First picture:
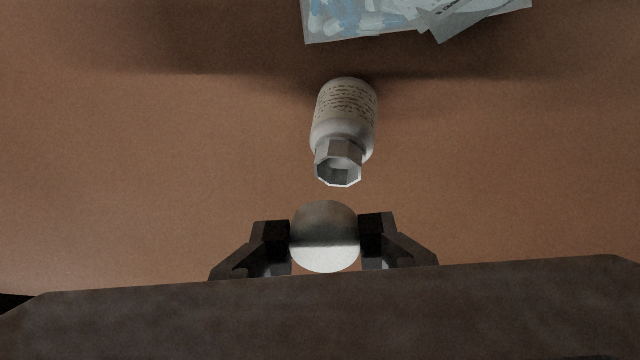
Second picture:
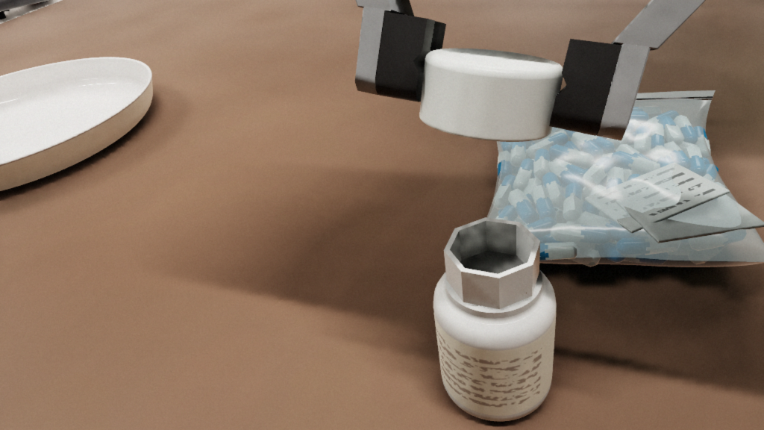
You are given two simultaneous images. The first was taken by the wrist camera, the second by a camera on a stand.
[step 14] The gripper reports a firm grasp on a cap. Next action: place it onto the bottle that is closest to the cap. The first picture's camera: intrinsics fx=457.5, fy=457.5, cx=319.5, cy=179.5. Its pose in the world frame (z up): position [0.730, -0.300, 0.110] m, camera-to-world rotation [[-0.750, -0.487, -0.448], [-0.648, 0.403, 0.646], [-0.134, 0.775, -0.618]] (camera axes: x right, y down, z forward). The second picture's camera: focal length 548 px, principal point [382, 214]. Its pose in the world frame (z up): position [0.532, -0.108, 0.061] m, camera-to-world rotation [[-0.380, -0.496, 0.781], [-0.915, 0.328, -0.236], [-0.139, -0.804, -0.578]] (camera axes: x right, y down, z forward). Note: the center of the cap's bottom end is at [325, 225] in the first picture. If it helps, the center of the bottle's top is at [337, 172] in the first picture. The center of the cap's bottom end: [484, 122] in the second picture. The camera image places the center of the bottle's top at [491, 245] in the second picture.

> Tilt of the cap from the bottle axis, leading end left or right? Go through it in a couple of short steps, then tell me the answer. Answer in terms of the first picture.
Leading end at [325, 225]
10 mm back along its center line: [324, 241]
If it were straight, that would be at [322, 245]
The difference has a component of 1.9 px right
At about 2.4 px/mm, that's 1.9 / 2.4 = 0.8 mm
Its tail end leans asin(0.8 / 10) = 5° that way, so its leading end points left
Final answer: Left

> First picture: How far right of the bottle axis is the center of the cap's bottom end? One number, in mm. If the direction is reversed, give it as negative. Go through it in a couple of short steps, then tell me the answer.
Leading end at [325, 225], bottle at [337, 172]
Gap along the axis ≈ 33.1 mm
Pushed straight on, it lands at [333, 167]
Its miss has a component of 4.2 px left
Scale that way ≈ 2.09 px/mm
Offset = 4.2 / 2.09 = 2.0 mm
Final answer: -2.0

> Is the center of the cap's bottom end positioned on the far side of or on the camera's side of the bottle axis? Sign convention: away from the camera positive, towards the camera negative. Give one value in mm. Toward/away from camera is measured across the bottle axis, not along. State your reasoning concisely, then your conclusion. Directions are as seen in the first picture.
The first picture: leading end at [325, 225], bottle at [337, 172]
The second picture: leading end at [484, 122], bottle at [491, 245]
Let g be the gap along the axis, d the offset away from the first picture's camera, and s the offset to the right in the first picture
s ≈ -2.0 mm
In the first picture it looks 23.7 mm out along the axis: 0.77 g + 0.64 d = 23.7
In the second picture it looks 27.7 mm out along the axis: 0.77 g - 0.59 d - 0.24 s = 27.7
Solving: g = 33.2 mm, d = -2.9 mm
Final answer: -2.9

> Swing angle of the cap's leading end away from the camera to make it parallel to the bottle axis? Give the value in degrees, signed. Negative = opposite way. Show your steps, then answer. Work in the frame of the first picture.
If it were straight, the cap would be seen about 57° from end-on
It's seen about 42° from end-on
Its tail end leans 57 - 42 = 15° towards the camera, so its leading end points away from the camera
Final answer: -15

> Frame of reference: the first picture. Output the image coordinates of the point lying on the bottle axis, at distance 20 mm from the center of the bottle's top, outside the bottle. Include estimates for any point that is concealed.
[332, 205]

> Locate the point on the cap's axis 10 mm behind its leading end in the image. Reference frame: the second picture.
[491, 78]

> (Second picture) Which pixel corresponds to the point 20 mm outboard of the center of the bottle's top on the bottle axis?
[489, 179]

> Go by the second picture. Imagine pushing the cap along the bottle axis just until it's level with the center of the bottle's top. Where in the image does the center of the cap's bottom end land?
[488, 237]
